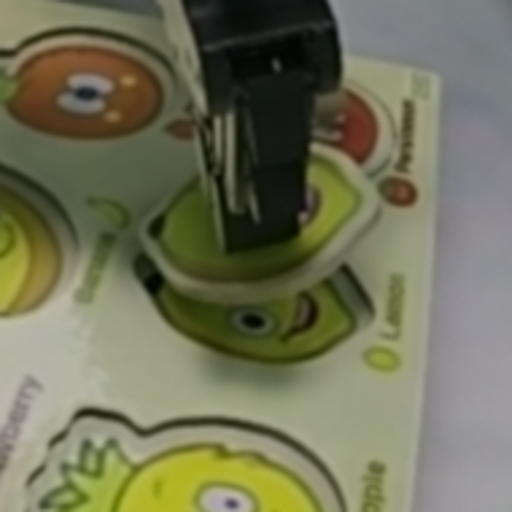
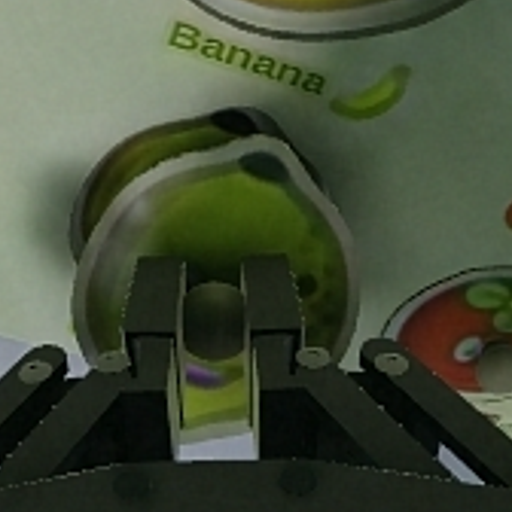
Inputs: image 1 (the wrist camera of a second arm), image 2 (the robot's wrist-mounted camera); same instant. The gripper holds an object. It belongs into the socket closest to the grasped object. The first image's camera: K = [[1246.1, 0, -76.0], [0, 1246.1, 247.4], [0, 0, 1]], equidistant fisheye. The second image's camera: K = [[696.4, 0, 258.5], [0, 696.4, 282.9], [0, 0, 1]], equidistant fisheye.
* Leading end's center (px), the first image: (261,225)
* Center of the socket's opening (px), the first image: (255,286)
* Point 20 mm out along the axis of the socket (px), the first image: (268,220)
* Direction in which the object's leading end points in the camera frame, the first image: [0.45, 0.68, 0.58]
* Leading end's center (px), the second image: (216,297)
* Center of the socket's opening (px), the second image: (201,238)
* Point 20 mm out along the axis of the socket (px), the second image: (199,315)
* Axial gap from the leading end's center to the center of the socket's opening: 16.3 mm
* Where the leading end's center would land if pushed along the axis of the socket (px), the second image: (216,236)
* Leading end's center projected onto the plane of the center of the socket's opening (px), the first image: (250,278)

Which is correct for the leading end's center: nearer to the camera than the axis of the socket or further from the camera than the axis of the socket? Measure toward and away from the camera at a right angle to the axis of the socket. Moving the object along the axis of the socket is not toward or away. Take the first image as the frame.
Further

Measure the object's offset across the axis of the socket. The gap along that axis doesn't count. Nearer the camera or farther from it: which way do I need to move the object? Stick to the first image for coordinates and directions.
Nearer the camera.

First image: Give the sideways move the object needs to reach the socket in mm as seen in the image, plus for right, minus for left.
+1.5 mm

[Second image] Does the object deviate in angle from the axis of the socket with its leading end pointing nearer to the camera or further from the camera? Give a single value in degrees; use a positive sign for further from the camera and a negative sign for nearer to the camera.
+25

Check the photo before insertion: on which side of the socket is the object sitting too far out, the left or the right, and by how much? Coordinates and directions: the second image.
The right, 2.9 mm

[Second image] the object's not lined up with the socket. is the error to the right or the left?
to the right
